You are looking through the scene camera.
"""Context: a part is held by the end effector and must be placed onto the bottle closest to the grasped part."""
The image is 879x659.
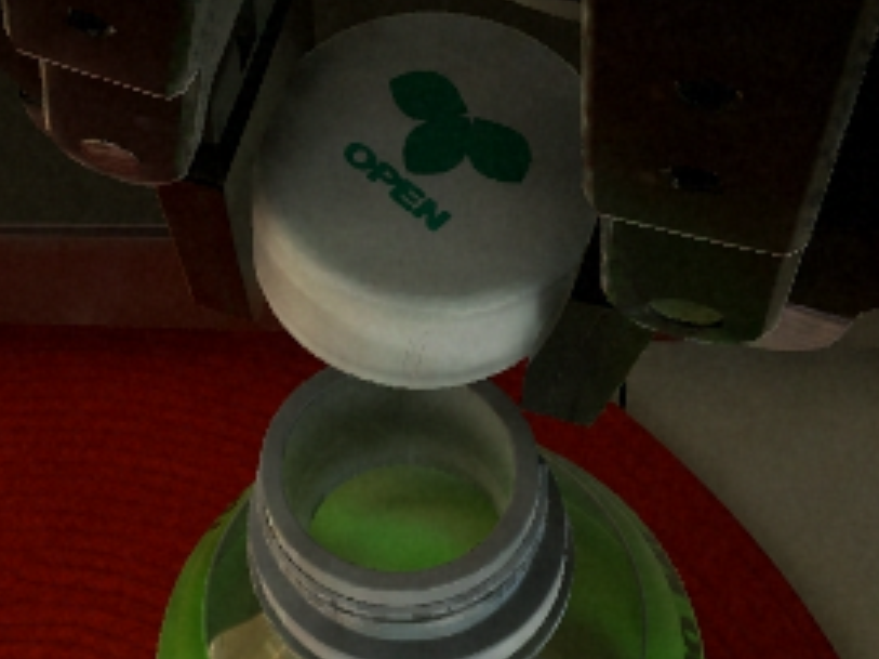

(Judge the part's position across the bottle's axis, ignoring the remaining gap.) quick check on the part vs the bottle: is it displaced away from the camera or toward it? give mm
away from the camera, 17.8 mm

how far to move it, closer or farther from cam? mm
closer, 17.8 mm

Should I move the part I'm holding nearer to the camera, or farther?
I should move it nearer.

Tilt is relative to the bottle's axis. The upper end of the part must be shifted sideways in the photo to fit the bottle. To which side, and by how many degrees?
Left, 6°

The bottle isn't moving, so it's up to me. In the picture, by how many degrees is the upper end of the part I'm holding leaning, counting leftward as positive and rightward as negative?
-6°

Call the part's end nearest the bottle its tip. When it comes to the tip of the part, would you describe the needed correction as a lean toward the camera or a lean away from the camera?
Toward

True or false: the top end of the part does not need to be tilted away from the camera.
False

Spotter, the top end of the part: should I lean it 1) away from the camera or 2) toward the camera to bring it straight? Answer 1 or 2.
1

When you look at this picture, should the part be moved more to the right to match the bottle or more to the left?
left
